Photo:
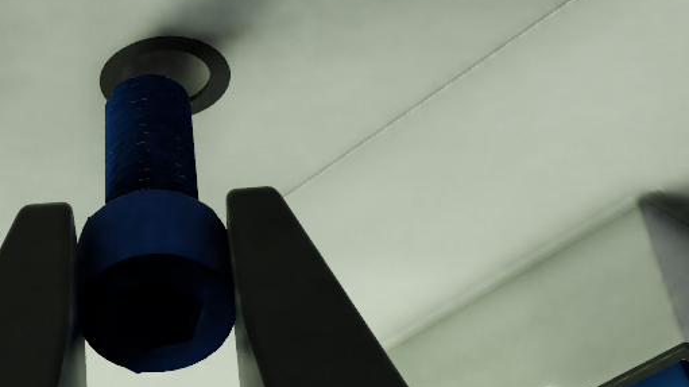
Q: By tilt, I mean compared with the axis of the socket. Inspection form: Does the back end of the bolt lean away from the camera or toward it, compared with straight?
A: The back end leans 16° toward the camera.
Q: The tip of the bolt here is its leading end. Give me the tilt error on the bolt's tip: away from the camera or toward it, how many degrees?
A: Away from the camera, 16°
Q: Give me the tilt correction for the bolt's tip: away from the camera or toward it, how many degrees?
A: Toward the camera, 16°
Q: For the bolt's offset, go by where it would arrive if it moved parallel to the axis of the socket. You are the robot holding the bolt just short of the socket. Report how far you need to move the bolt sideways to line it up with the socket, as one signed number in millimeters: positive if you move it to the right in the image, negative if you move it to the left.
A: +1.8 mm
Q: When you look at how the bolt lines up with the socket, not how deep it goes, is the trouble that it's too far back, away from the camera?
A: No
